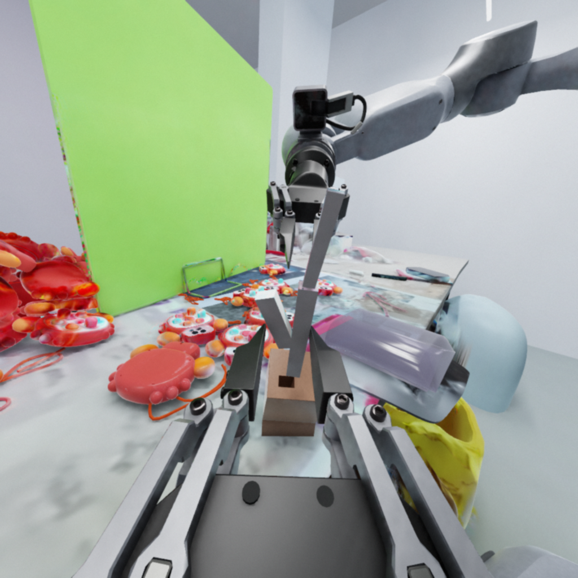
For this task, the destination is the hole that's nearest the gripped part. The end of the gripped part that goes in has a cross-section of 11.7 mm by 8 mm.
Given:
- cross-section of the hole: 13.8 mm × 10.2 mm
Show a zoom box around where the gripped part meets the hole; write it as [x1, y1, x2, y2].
[240, 320, 340, 420]
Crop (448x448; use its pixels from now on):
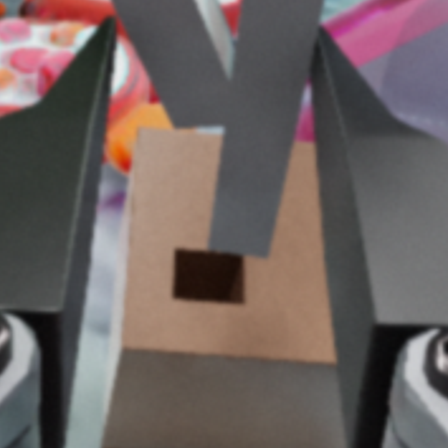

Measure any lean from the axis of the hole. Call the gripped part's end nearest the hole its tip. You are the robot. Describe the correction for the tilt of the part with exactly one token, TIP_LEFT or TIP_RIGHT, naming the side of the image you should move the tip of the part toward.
TIP_LEFT

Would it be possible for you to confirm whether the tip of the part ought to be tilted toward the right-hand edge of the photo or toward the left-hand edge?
It ought to be tilted toward the left-hand edge.

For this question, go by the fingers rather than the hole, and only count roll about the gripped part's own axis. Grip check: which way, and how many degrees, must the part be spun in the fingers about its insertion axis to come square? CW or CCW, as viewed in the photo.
CCW 6°

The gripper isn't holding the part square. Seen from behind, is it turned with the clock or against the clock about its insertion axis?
It's turned with the clock.

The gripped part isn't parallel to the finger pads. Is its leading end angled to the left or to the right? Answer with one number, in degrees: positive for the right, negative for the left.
-2

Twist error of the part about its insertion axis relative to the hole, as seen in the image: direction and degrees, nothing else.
clockwise 6°

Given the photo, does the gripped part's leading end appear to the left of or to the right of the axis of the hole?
Right

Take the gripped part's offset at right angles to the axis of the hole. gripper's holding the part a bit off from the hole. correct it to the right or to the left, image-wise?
to the left

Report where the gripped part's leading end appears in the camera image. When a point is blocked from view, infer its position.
(239, 234)

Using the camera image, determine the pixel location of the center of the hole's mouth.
(209, 276)

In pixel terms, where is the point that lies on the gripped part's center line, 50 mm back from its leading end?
(276, 62)

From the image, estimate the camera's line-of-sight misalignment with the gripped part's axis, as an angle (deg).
30°

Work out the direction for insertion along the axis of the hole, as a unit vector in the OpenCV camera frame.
[-0.15, 0.74, 0.66]

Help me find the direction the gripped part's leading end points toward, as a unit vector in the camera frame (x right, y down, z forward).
[-0.10, 0.75, 0.65]

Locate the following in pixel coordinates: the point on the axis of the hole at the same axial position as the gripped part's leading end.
(223, 228)

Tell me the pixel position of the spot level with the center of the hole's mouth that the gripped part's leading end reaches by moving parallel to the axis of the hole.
(224, 281)

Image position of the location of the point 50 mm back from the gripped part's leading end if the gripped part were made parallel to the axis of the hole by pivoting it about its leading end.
(294, 67)
